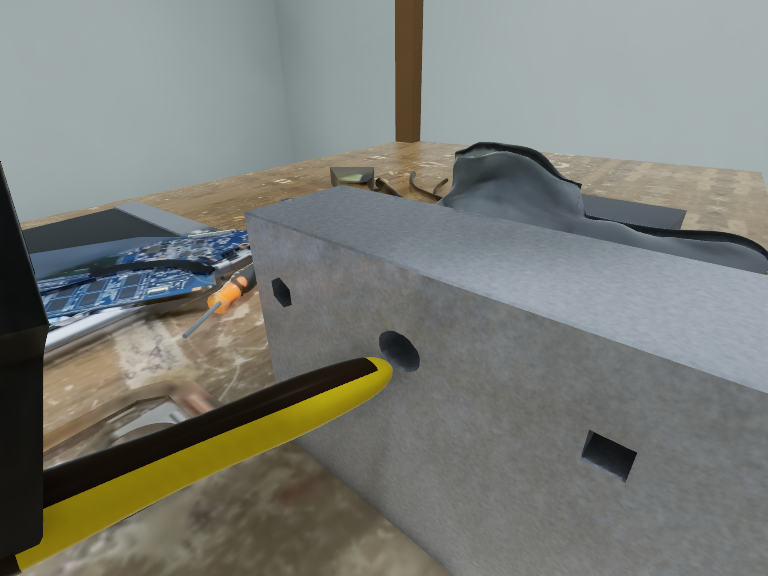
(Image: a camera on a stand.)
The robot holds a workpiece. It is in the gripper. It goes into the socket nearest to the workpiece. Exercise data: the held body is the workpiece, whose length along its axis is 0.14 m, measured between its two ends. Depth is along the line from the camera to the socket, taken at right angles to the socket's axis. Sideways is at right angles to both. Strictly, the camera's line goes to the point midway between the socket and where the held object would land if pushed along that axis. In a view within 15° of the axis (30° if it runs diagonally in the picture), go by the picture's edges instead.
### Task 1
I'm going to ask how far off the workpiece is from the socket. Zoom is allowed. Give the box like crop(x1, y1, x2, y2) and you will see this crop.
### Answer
crop(230, 290, 450, 510)
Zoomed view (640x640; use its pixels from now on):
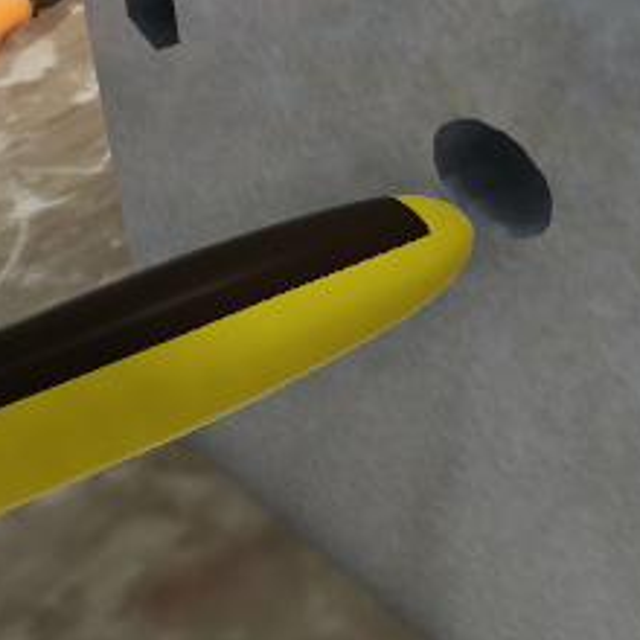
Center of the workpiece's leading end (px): [456, 223]
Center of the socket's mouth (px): [490, 179]
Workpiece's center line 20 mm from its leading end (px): [244, 314]
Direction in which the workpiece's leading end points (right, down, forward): [0.73, -0.18, 0.66]
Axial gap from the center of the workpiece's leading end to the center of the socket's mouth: 3.3 mm
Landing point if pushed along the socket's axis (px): [483, 203]
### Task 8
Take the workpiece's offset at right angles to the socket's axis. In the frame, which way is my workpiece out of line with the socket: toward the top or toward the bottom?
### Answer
bottom
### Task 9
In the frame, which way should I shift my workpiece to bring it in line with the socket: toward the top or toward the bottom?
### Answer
top
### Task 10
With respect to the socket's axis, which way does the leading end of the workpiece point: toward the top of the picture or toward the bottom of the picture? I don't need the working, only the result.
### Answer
Down
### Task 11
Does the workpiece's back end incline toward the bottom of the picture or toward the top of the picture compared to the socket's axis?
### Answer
Up
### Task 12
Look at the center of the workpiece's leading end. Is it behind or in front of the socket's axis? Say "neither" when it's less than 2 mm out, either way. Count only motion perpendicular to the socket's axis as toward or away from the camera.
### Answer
Behind
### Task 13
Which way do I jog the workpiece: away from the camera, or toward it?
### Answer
toward
